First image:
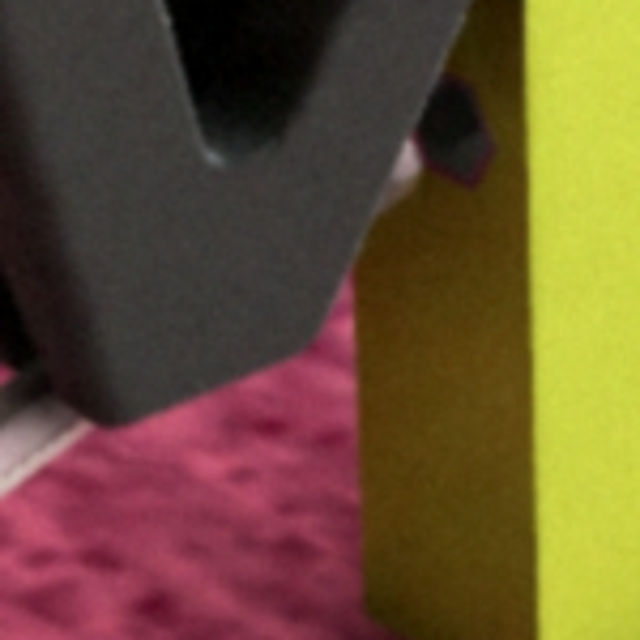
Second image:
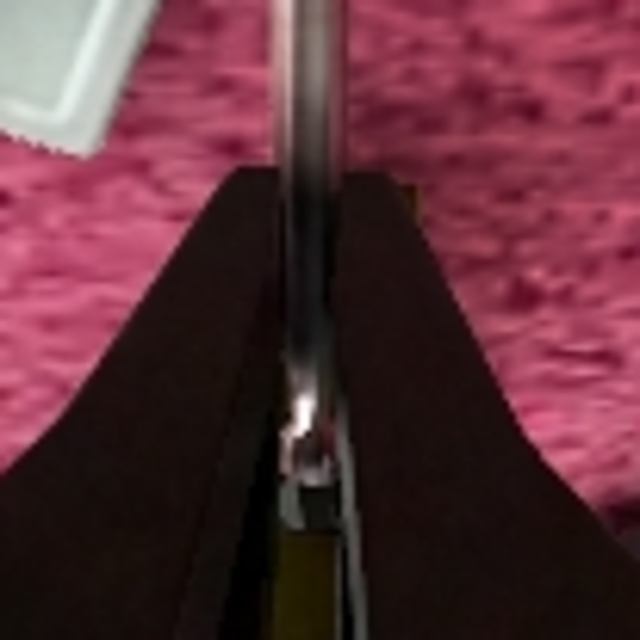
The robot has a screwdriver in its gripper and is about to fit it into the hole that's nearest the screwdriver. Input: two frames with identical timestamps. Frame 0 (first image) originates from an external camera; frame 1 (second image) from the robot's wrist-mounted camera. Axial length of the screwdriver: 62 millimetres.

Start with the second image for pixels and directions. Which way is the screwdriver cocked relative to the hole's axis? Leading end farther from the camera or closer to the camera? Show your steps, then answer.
Leading end at [311, 472]
30 mm back along its center line: [309, 70]
If it were straight, that would be at [262, 135]
The difference has a component of 71.4 px farther from the camera
At about 10.43 px/mm, that's 71.4 / 10.43 = 6.8 mm
Its tail end leans asin(6.8 / 30) = 13° that way, so its leading end points closer to the camera
=> Closer
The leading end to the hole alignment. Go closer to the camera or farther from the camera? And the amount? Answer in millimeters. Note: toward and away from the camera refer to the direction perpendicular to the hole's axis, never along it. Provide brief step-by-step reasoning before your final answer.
The second image: leading end at [311, 472], hole at [314, 499]
The first image: leading end at [399, 144], hole at [446, 125]
Let g be the gap along the axis, d the offset away from the second image's camera, and s the offset to the right in the second image
s ≈ 0.1 mm
In the second image it looks 1.9 mm out along the axis: 0.63 g + 0.77 d = 1.9
In the first image it looks -0.2 mm across the axis (down is positive): 0.85 d - 0.52 s = -0.2
Solving: g = 3.2 mm, d = -0.2 mm
=> 0.2 mm farther
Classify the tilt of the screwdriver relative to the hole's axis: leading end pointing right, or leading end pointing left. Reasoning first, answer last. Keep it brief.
Leading end at [311, 472]
30 mm back along its center line: [309, 70]
If it were straight, that would be at [262, 135]
The difference has a component of 56.2 px right
At about 17.39 px/mm, that's 56.2 / 17.39 = 3.2 mm
Its tail end leans asin(3.2 / 30) = 6° that way, so its leading end points left
=> Left
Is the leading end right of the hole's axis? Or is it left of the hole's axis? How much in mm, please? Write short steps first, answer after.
Leading end at [311, 472], hole at [314, 499]
Gap along the axis ≈ 3.3 mm
Pushed straight in, it lands at [316, 502]
Its miss has a component of 0.9 px right
Scale that way ≈ 14.98 px/mm
Offset = 0.9 / 14.98 = 0.1 mm
=> 0.1 mm right
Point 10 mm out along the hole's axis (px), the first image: [307, 199]
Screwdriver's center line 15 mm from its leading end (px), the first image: [181, 308]
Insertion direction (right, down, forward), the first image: [0.75, -0.39, 0.54]
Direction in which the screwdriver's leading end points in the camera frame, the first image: [0.76, -0.55, 0.35]
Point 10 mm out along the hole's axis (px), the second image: [300, 405]
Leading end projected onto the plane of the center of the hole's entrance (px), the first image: [445, 120]
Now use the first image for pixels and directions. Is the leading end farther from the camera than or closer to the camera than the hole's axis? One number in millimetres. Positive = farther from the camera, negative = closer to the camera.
-0.1
